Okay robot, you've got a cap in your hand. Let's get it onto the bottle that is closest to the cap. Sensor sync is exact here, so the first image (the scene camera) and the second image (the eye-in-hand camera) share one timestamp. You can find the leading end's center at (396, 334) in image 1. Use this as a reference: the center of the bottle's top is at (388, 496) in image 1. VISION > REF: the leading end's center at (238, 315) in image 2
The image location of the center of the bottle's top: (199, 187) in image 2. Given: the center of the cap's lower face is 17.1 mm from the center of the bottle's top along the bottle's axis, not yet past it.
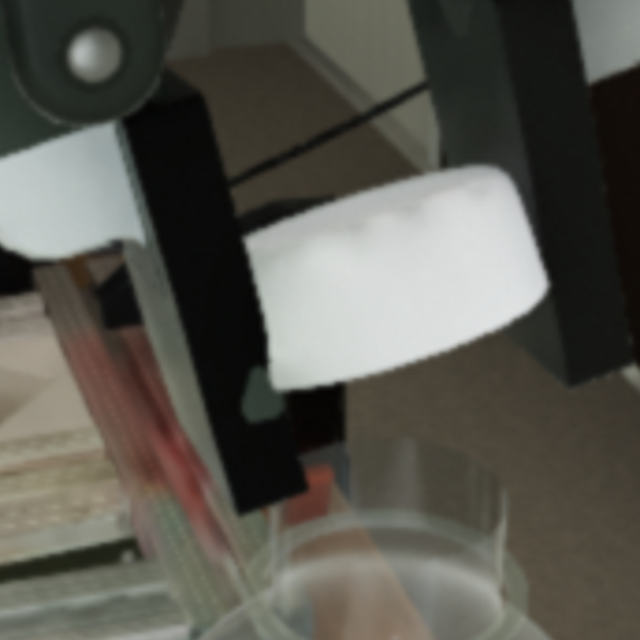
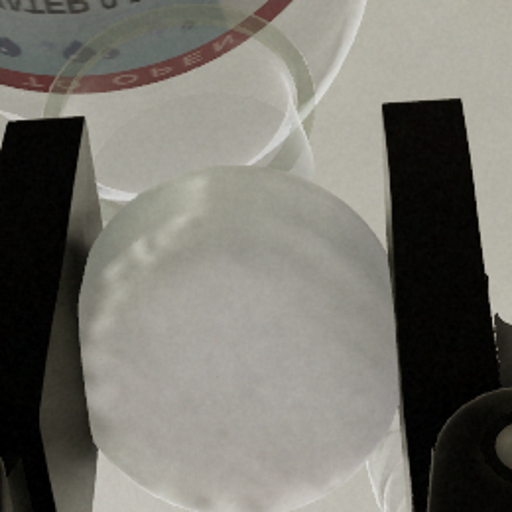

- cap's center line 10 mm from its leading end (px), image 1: (362, 227)
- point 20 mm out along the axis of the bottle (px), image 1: (394, 302)
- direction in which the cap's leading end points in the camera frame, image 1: [0.32, 0.93, 0.20]
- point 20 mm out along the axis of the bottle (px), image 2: (244, 335)
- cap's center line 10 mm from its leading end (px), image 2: (234, 367)
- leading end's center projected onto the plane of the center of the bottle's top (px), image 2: (200, 191)
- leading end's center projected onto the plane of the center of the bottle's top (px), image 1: (391, 498)
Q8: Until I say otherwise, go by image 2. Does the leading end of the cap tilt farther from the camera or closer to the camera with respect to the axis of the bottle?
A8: farther
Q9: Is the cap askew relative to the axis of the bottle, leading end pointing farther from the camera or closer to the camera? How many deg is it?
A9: farther, 22°
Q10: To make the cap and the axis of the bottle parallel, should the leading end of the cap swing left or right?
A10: left
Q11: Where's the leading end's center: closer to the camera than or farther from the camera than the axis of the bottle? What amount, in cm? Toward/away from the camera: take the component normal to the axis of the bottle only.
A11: farther, 0.05 cm
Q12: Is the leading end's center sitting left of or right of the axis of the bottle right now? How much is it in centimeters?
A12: 0.00 cm
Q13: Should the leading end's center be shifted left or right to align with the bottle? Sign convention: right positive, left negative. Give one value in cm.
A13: 0.00
